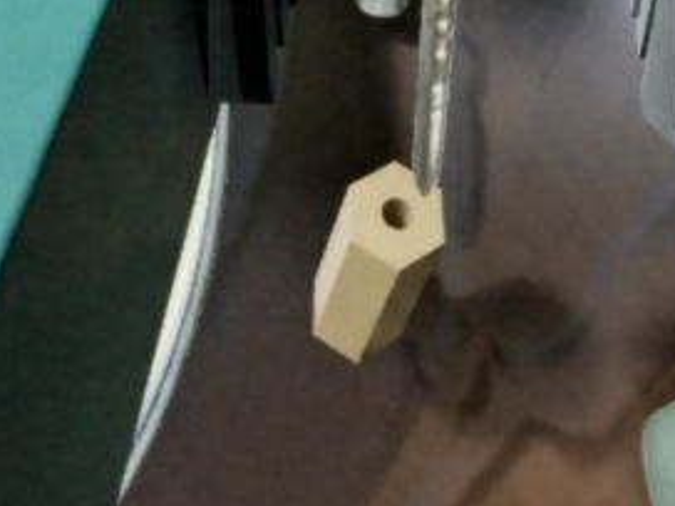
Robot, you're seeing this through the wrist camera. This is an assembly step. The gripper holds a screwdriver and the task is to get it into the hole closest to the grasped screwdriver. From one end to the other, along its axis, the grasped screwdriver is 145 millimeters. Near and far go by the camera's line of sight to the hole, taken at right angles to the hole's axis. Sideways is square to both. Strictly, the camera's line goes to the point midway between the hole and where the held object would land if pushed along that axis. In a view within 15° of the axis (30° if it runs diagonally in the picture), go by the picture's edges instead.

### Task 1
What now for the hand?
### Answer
Swing the screwdriver's back end 10° to the right, pivoting on its leading end. Shift the screwdriver 3 mm to the left and 2 mm away from the viewer. Then guide it straight in.
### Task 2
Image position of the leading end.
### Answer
[424, 193]
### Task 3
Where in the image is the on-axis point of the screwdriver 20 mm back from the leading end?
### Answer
[433, 110]
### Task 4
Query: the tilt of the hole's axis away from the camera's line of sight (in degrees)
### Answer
29
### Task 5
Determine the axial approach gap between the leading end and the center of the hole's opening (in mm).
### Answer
11
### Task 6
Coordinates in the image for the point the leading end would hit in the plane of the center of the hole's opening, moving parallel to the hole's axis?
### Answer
[407, 231]
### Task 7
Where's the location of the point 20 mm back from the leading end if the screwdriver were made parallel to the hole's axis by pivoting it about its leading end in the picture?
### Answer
[458, 117]
